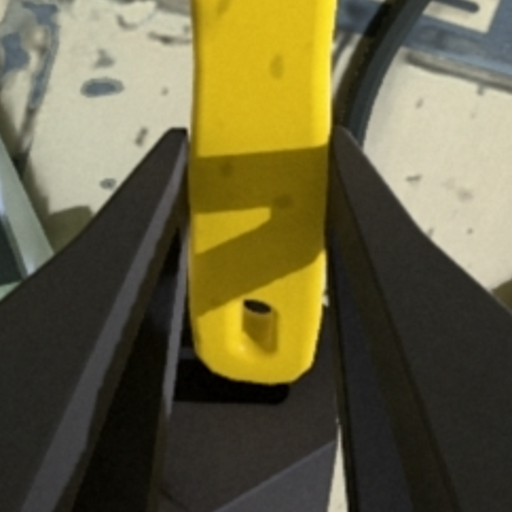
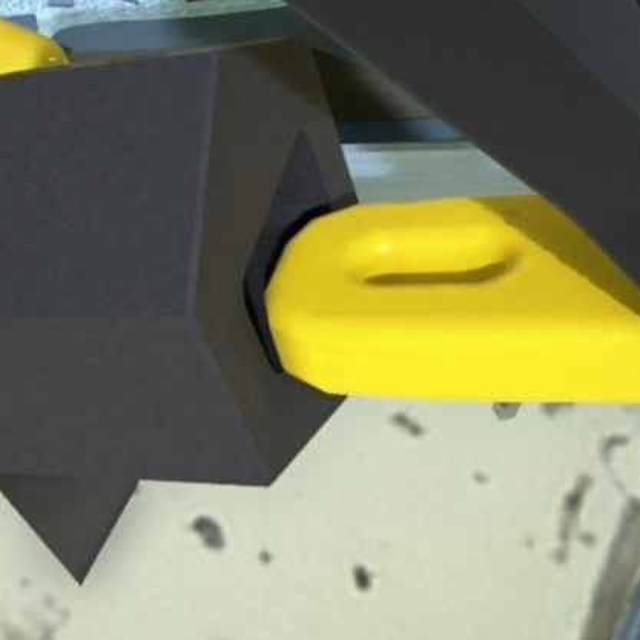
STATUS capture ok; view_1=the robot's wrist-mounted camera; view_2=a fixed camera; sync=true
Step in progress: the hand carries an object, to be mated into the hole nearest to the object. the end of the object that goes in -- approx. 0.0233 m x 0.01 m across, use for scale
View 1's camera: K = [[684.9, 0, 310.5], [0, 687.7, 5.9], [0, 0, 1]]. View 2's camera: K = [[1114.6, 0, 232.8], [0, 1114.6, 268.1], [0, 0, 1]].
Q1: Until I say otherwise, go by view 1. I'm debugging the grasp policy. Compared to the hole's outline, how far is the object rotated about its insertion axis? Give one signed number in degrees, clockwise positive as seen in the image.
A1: 5°

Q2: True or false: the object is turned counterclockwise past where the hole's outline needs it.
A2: False

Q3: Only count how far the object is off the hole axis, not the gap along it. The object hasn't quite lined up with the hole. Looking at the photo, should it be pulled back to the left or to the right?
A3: It should be pulled back to the left.

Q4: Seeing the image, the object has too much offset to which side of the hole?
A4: The right
